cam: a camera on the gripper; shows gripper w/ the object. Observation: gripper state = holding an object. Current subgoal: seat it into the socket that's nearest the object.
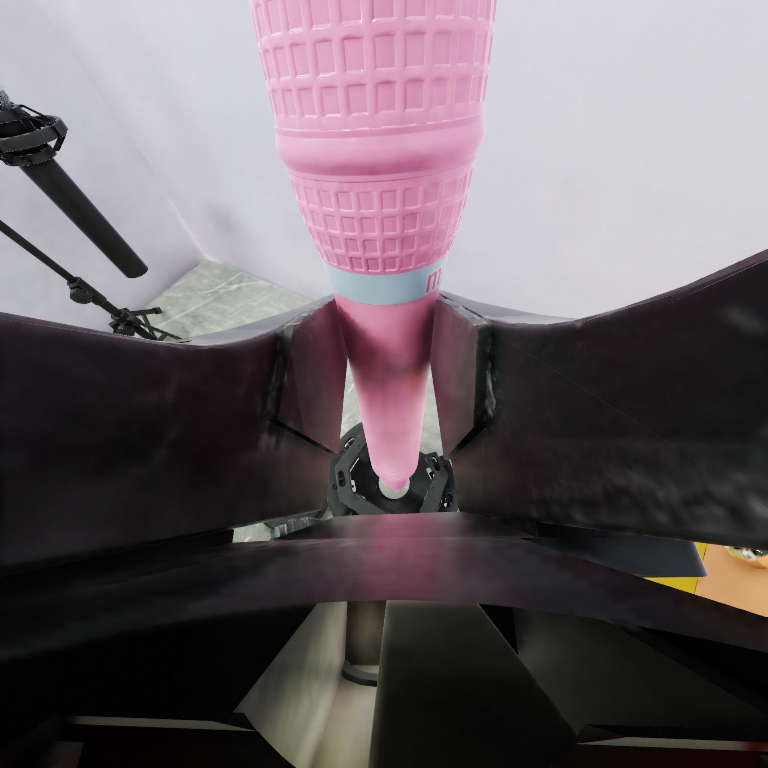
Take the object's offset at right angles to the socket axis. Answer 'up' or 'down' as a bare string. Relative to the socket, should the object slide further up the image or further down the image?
up
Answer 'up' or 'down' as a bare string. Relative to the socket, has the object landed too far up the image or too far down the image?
down
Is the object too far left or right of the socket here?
right
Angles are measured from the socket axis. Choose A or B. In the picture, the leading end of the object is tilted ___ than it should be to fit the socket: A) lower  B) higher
A
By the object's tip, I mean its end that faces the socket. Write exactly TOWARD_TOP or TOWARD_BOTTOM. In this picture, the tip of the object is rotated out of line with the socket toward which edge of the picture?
TOWARD_BOTTOM
